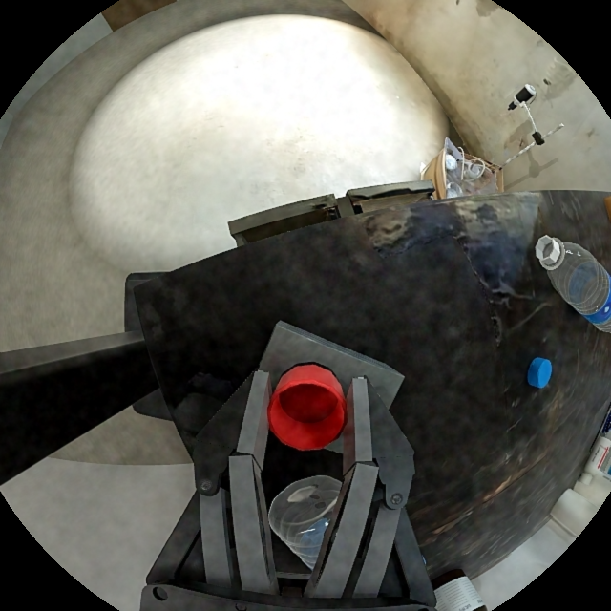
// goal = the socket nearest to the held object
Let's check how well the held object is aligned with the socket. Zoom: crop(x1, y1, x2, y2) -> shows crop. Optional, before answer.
crop(250, 330, 370, 450)
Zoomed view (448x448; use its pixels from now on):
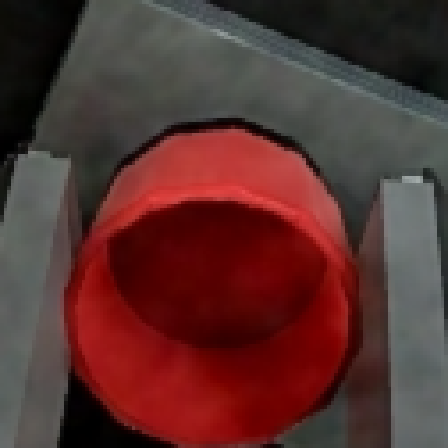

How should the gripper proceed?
Tilt the held object's back end 4° right, pivoting on its leading end. Then slide it straight in.

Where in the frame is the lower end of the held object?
(219, 244)

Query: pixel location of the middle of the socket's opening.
(218, 237)

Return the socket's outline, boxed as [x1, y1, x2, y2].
[93, 117, 340, 347]

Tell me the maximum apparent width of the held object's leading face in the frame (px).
246 px

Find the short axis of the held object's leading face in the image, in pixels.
224 px

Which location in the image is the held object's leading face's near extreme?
(204, 125)

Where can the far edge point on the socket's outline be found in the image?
(232, 346)

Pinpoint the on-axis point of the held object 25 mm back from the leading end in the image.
(214, 314)

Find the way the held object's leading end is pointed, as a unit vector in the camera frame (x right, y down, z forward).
[0.04, 0.02, 1.00]

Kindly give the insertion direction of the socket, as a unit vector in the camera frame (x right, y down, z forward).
[-0.03, 0.00, 1.00]

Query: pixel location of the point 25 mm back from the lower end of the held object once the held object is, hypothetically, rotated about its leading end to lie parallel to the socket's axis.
(228, 318)

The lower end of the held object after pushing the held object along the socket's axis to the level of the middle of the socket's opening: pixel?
(218, 237)
